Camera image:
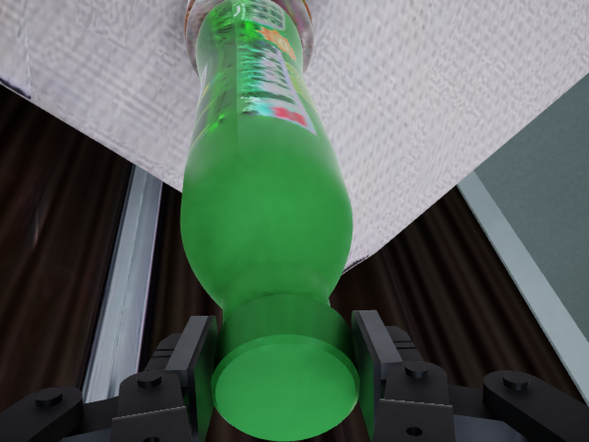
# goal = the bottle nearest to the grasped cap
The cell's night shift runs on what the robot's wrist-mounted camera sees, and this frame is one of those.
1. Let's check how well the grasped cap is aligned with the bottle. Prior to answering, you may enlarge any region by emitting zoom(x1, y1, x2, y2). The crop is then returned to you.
zoom(150, 240, 350, 440)
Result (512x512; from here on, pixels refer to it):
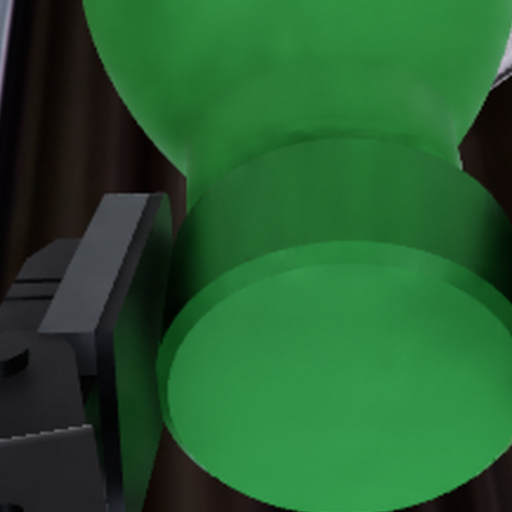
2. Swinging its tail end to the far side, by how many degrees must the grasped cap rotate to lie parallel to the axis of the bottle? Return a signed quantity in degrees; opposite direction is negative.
8
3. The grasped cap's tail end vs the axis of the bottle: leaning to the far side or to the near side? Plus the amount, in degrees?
8° to the near side
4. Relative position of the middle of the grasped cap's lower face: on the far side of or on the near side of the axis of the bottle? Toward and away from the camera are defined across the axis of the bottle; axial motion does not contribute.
near side
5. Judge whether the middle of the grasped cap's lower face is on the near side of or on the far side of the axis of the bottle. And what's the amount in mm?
1.7 mm to the near side
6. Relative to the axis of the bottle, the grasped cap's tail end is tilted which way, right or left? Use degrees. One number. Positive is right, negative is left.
-4
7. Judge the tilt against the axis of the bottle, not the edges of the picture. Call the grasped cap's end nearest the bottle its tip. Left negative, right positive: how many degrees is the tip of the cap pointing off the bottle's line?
4°
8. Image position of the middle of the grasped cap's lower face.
[345, 277]
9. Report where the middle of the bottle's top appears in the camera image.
[330, 232]
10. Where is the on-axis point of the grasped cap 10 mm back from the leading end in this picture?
[347, 343]
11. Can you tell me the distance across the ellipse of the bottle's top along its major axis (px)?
277
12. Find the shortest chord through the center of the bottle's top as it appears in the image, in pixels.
182
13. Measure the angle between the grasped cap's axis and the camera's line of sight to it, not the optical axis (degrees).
44
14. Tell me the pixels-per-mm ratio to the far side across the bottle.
5.5
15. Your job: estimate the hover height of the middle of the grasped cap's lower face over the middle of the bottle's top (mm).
8.2
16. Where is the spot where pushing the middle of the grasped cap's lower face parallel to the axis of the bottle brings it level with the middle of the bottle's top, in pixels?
[339, 221]
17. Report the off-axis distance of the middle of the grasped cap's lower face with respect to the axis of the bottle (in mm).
2.1
